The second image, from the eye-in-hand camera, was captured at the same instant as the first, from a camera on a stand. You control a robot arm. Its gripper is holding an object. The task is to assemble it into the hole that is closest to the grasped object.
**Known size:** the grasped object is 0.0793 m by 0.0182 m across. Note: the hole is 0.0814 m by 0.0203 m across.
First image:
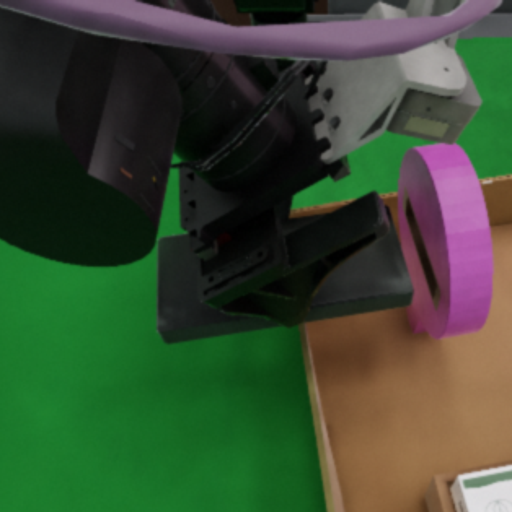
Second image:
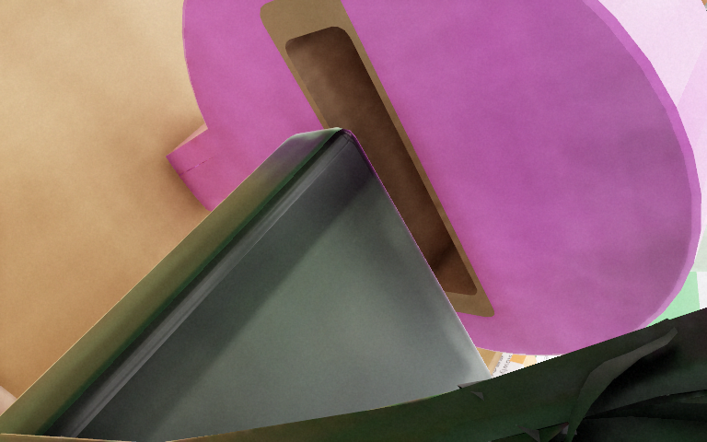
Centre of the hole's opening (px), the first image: (420,246)
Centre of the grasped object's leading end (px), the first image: (400,253)
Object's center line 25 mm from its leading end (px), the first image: (364,258)
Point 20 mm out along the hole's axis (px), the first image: (392,250)
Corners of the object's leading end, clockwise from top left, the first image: (389,203), (415,290), (413,306), (388,220)
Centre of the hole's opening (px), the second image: (389,181)
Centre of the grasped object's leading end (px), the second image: (406,265)
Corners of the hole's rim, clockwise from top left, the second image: (280,42), (342,23), (480,296), (421,287)
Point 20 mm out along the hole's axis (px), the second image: (346,236)
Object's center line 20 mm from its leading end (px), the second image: (359,332)
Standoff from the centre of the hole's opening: 17.4 mm
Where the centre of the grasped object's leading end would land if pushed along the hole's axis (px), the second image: (440,215)
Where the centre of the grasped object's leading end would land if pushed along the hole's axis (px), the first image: (425,249)
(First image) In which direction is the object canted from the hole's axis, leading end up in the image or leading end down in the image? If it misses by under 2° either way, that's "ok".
ok
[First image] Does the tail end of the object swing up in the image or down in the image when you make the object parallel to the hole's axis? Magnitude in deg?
Down, 1°
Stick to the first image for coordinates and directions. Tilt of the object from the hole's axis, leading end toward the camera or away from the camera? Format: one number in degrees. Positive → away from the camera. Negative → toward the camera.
0
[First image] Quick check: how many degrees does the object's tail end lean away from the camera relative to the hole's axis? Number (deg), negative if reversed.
0
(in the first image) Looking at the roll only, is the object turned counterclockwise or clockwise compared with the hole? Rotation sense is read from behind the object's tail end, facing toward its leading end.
Counterclockwise
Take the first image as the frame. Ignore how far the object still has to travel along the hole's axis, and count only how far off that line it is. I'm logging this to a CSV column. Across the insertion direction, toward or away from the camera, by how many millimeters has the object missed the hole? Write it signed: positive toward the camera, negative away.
15.0
